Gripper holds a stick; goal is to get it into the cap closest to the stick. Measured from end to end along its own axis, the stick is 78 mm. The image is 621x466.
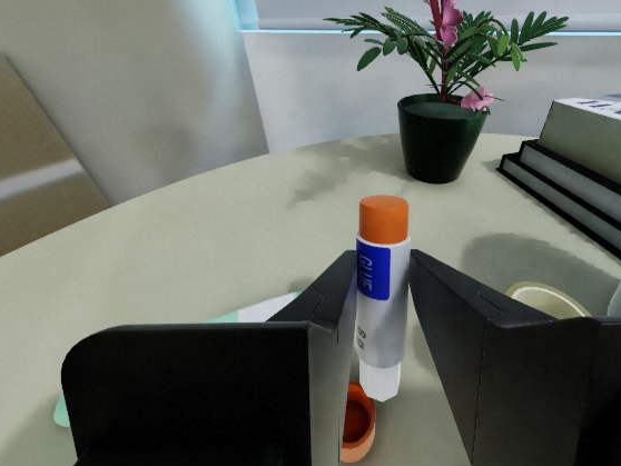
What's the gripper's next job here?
Swing the stick's top 22° toward the camera, pivoting on its bottom. Move the stick 12.5 mm left and 7.8 mm toward the camera. Then guide it straight in.
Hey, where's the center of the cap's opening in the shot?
(349, 411)
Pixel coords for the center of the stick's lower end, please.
(379, 380)
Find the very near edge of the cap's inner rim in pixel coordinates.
(348, 443)
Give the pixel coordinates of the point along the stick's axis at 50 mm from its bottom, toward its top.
(382, 270)
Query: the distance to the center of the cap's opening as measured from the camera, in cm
14.6 cm
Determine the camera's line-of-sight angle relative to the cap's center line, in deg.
17°
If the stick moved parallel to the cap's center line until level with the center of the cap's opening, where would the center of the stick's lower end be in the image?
(379, 389)
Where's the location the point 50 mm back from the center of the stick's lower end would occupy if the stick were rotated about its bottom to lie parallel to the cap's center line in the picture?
(384, 311)
